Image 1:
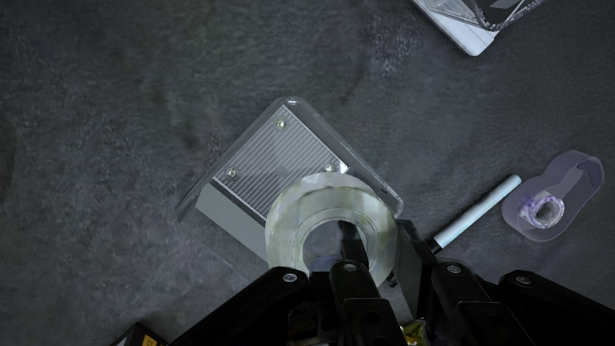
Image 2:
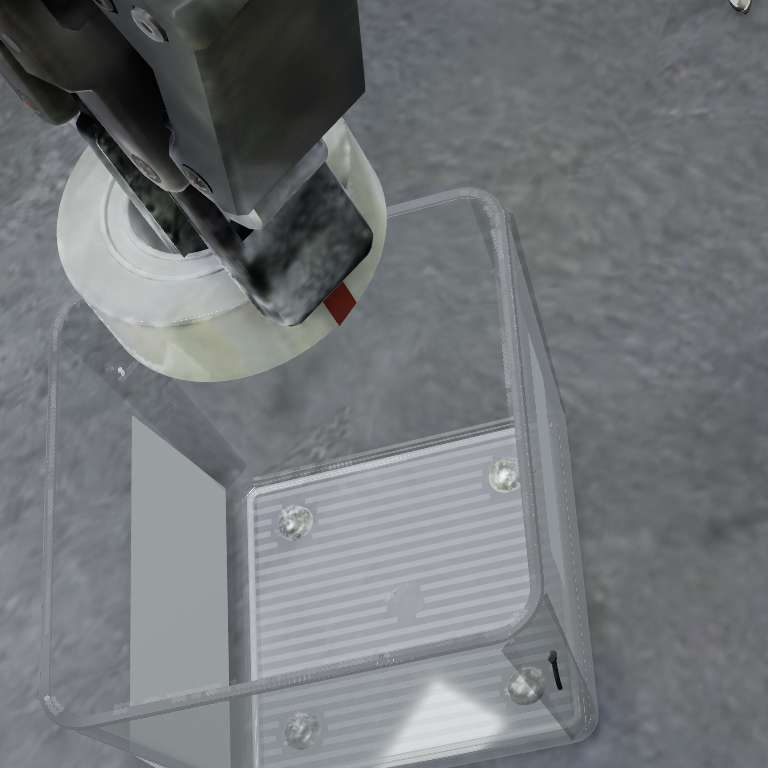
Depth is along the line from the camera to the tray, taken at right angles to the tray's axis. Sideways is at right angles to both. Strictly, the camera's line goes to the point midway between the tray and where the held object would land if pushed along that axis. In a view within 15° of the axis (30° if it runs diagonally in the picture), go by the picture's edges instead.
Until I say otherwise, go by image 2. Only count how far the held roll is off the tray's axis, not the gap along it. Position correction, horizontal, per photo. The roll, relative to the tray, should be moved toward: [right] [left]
Left
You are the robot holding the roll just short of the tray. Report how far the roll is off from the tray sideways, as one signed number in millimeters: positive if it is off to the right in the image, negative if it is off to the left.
+18.2 mm
